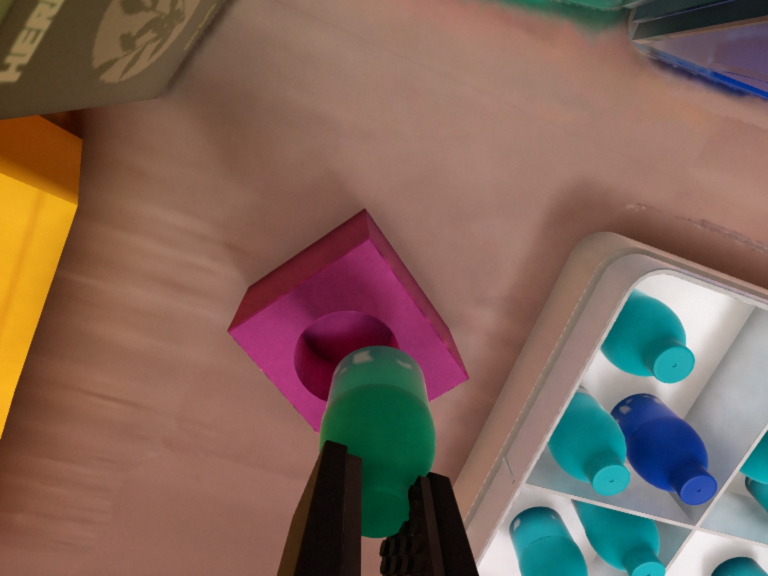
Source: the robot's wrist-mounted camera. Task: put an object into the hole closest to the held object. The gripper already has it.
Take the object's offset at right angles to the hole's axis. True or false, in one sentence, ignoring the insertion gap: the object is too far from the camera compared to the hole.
False, it is not too far from the camera.
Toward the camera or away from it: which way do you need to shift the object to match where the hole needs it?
Away
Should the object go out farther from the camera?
Yes
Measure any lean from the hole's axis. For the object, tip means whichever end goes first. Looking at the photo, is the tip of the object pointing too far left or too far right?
It's pointing too far right.
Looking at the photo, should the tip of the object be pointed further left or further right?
It should be pointed further left.
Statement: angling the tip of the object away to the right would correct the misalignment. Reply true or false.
false
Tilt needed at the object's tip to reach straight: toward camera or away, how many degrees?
Away, 5°
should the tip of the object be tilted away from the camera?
yes
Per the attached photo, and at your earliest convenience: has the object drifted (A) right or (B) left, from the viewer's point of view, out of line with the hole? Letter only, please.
A
